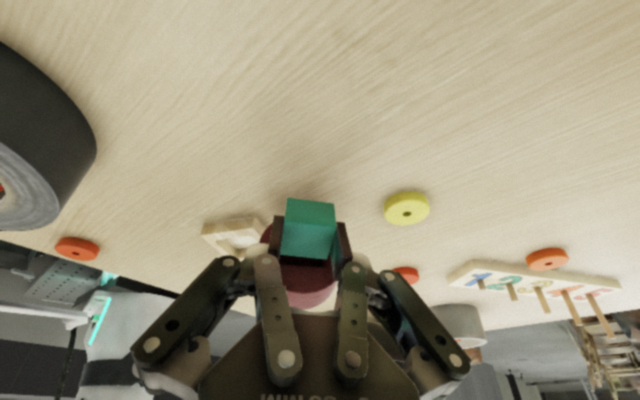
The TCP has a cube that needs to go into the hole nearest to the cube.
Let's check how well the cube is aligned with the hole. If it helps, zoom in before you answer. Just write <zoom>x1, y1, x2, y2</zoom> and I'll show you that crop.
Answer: <zoom>260, 200, 360, 300</zoom>
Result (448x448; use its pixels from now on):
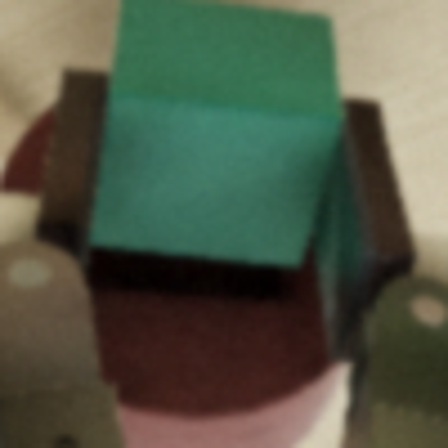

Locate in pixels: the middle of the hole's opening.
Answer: (193, 221)

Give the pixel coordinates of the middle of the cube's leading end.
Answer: (196, 201)

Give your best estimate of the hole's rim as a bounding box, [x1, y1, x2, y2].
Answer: [79, 145, 297, 302]

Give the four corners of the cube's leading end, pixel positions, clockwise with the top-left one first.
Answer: (99, 136), (295, 159), (301, 270), (86, 247)

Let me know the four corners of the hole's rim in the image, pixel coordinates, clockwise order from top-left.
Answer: (95, 145), (297, 161), (296, 302), (79, 287)

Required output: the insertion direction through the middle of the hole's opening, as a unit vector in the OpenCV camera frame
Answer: [-0.13, 0.60, 0.79]

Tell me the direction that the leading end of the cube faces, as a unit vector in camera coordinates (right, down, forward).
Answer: [-0.18, 0.79, 0.59]

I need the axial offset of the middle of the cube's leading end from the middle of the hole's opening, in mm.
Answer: 8.6

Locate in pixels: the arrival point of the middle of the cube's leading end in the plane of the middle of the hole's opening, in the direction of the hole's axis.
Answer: (192, 225)

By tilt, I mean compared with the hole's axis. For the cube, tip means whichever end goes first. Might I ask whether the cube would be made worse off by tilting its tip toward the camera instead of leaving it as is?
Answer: Yes

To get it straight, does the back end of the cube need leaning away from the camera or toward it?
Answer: Toward the camera

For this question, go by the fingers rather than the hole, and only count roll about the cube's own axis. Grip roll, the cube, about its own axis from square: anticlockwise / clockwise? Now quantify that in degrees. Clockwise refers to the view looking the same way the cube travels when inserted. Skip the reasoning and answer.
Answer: 0.8° clockwise

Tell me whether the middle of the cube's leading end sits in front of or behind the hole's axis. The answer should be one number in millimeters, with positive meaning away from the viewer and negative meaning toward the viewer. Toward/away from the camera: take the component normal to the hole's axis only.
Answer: -0.8

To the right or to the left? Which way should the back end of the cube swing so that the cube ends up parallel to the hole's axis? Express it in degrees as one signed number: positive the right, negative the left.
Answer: -0.9

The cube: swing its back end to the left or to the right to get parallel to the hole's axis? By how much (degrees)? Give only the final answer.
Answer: 0.9° left

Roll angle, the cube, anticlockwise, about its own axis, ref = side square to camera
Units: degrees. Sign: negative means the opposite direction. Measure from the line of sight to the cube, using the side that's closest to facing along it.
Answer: 7.5
